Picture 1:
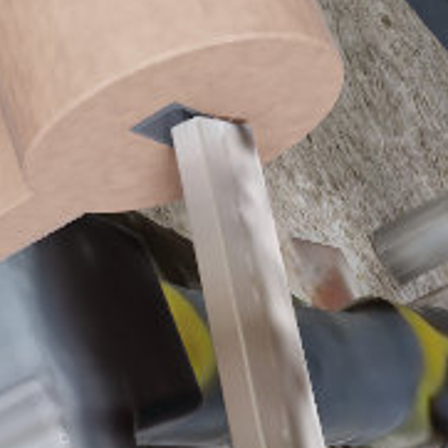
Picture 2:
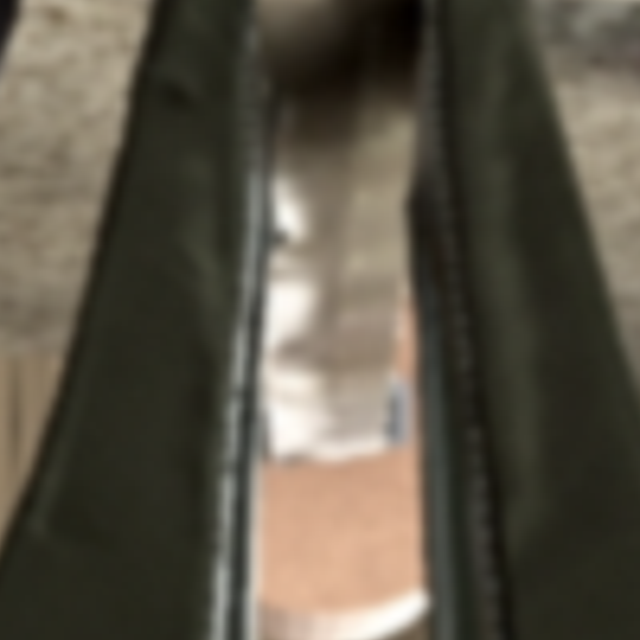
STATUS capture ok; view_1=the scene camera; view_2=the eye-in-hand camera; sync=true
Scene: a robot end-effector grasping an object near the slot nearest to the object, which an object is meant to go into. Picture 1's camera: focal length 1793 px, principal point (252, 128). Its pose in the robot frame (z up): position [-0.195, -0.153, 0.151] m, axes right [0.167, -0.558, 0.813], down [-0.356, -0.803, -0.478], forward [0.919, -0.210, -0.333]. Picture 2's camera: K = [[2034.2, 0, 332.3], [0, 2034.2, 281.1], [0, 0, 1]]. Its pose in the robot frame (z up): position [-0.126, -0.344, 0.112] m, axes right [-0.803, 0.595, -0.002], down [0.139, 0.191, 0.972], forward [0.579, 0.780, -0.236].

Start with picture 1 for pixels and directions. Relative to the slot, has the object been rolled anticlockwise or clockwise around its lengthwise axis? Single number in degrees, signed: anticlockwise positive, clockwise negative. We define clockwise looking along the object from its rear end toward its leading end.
7
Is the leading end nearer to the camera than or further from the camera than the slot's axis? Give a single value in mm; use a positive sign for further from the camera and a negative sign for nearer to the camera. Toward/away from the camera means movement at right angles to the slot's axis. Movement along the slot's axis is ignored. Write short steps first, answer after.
Leading end at (211, 123), slot at (187, 130)
Gap along the axis ≈ 0.5 mm
Pushed straight in, it lands at (209, 119)
Its miss has a component of 2.9 px nearer to the camera
Scale that way ≈ 3.7 px/mm
Offset = 2.9 / 3.7 = 0.8 mm
=> -0.8
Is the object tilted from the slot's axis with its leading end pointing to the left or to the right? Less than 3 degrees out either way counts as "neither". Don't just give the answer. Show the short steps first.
Leading end at (211, 123)
30 mm back along its center line: (267, 385)
If it were straight, that would be at (305, 368)
The difference has a component of 42.3 px to the left
At about 9.54 px/mm, that's 42.3 / 9.54 = 4.4 mm
Its rear end leans asin(4.4 / 30) = 8° that way, so its leading end points to the right
=> Right
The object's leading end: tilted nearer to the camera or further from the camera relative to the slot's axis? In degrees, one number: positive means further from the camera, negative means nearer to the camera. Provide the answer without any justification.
-5
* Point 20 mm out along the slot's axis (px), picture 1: (248, 290)
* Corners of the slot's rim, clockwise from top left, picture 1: (138, 129), (177, 106), (234, 131), (197, 153)
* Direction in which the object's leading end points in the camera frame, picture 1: [-0.20, -0.92, 0.33]
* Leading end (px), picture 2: (325, 441)
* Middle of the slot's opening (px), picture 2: (328, 413)
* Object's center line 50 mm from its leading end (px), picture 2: (329, 216)
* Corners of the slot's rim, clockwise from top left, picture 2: (261, 385), (396, 386), (396, 440), (260, 440)
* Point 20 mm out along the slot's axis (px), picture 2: (334, 372)
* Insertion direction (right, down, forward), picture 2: [-0.02, 0.24, 0.97]
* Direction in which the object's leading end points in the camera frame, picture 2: [-0.01, 0.40, 0.92]
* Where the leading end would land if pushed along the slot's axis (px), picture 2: (324, 442)
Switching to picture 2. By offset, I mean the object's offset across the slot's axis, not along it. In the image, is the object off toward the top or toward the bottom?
Bottom
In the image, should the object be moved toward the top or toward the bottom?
Top
